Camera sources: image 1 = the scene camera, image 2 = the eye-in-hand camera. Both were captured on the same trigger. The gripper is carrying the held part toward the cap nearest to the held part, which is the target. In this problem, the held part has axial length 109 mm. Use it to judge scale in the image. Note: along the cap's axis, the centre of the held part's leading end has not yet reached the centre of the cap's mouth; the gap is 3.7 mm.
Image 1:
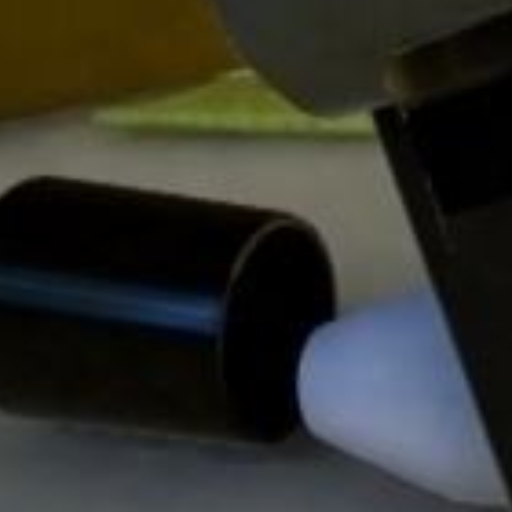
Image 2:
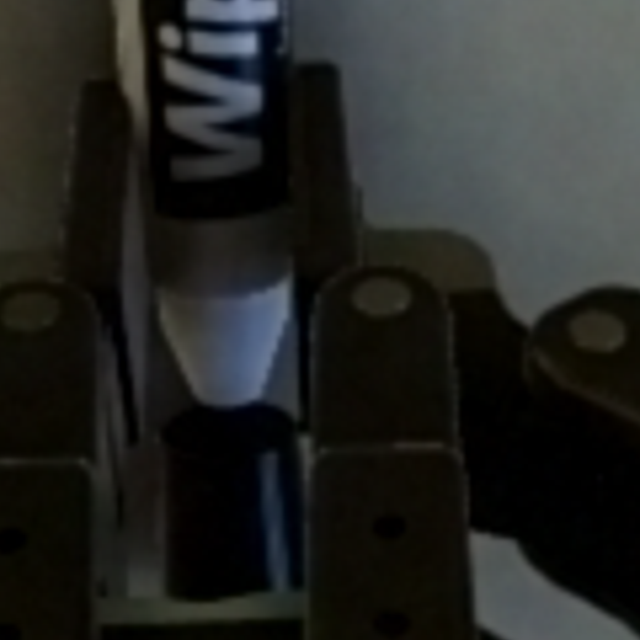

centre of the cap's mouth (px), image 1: (281, 330)
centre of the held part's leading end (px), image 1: (330, 381)
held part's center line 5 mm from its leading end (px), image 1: (395, 384)
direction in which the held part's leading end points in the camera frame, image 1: [-0.79, 0.00, 0.62]
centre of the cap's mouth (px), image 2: (228, 429)
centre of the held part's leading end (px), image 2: (228, 388)
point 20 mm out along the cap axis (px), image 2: (216, 268)
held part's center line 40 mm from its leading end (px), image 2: (208, 67)
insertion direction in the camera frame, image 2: [0.05, 0.97, 0.26]
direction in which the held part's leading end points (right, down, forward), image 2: [0.03, 0.93, 0.37]
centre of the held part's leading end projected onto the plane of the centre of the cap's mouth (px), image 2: (230, 416)
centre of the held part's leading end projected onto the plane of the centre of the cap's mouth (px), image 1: (283, 374)

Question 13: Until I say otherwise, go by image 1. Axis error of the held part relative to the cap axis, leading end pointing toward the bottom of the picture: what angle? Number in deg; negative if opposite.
6.0

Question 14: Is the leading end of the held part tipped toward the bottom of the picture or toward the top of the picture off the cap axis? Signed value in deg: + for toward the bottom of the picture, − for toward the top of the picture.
6.0

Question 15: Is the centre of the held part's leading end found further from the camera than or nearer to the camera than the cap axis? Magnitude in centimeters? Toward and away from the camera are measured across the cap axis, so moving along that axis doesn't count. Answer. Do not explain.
further, 0.11 cm

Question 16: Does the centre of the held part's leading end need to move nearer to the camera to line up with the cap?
yes

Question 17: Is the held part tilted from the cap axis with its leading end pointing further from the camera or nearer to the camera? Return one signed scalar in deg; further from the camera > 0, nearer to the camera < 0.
3.7
